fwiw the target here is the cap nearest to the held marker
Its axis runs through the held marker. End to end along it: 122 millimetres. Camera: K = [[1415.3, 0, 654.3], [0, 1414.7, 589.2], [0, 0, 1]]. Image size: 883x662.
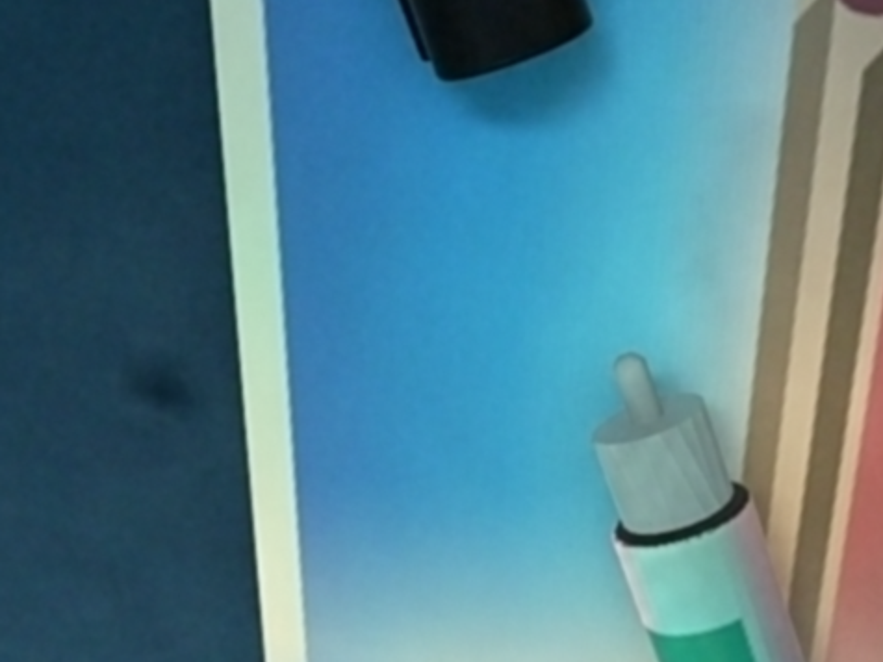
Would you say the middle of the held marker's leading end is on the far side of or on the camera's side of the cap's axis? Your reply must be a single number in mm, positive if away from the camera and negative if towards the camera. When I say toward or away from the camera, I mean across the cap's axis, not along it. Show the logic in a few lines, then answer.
Leading end at (625, 352), cap at (517, 53)
Gap along the axis ≈ 30.5 mm
Pushed straight in, it lands at (523, 60)
Its miss has a component of 8.4 px towards the camera
Scale that way ≈ 1.31 px/mm
Offset = 8.4 / 1.31 = 6.4 mm
Answer: -6.4
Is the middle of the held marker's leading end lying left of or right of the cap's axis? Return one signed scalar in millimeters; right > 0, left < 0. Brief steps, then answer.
Leading end at (625, 352), cap at (517, 53)
Gap along the axis ≈ 30.5 mm
Pushed straight in, it lands at (523, 60)
Its miss has a component of 4.0 px right
Scale that way ≈ 10.37 px/mm
Offset = 4.0 / 10.37 = 0.4 mm
Answer: 0.4
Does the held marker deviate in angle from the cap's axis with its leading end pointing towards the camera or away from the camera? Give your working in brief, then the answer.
Leading end at (625, 352)
30 mm back along its center line: (709, 598)
If it were straight, that would be at (708, 590)
The difference has a component of 8.8 px towards the camera
At about 4.24 px/mm, that's 8.8 / 4.24 = 2.1 mm
Its rear end leans asin(2.1 / 30) = 4° that way, so its leading end points away from the camera
Answer: away
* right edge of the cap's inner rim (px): (585, 29)
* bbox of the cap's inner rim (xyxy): [449, 28, 584, 79]
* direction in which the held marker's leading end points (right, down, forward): [-0.31, -0.86, -0.41]
